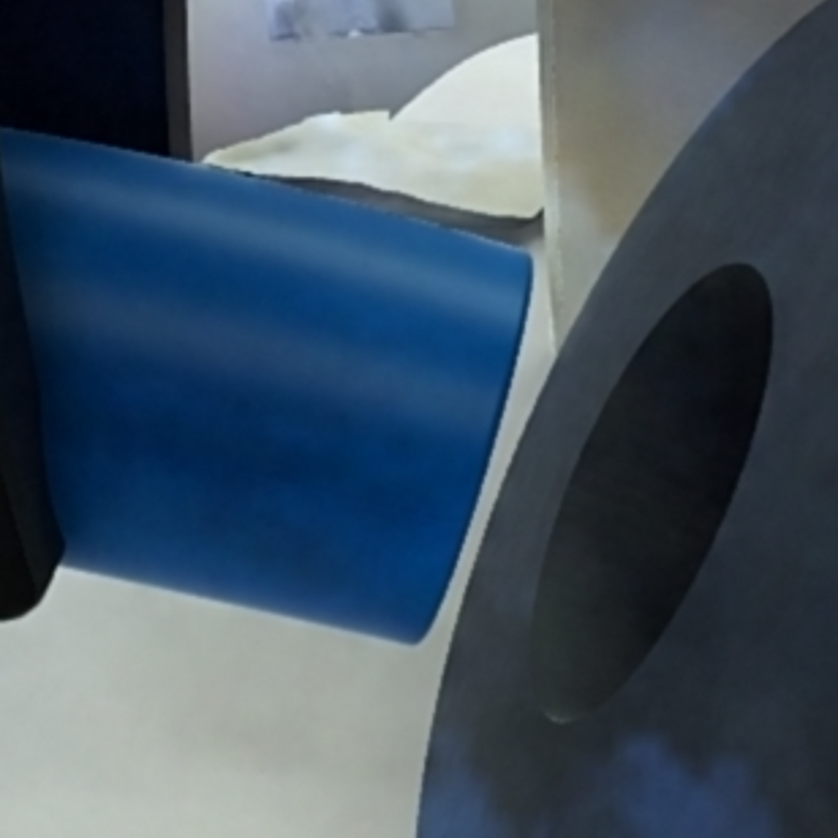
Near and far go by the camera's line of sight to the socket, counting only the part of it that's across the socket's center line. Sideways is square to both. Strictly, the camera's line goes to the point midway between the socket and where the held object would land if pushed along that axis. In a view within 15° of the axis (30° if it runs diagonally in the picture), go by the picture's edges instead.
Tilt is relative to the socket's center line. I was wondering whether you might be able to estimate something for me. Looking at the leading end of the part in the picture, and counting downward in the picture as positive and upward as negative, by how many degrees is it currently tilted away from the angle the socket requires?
-6°
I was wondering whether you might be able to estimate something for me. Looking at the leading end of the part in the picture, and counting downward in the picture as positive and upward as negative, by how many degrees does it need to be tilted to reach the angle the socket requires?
+6°
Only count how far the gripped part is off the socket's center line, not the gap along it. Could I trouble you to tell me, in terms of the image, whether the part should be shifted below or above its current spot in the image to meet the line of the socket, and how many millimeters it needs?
Above, 1.9 mm
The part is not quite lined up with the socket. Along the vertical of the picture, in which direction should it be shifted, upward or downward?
Upward
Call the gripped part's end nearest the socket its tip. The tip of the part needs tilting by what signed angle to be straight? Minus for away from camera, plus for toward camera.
-4°
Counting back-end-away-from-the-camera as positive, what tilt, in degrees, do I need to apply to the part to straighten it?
-4 degrees
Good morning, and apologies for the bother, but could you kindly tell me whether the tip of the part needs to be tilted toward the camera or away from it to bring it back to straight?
Away
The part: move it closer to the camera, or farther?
Closer
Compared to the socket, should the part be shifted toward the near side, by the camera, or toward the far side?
Toward the near side, 3.7 mm.
